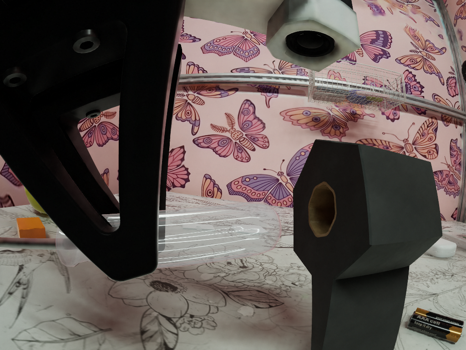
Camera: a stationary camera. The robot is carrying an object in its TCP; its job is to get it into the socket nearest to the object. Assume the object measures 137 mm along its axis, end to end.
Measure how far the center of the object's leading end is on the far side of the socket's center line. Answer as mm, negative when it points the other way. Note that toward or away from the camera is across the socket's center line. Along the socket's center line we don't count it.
-1.9
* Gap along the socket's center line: 18.5 mm
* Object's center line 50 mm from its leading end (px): (129, 242)
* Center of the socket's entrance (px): (320, 209)
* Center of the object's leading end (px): (277, 224)
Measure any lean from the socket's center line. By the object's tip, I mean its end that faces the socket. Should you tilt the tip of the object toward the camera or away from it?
toward
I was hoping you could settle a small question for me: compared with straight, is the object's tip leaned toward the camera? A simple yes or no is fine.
No
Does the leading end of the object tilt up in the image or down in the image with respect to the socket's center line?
Up
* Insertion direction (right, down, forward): [0.99, 0.10, 0.14]
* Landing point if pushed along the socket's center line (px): (322, 225)
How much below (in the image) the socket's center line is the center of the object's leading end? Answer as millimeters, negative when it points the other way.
6.0
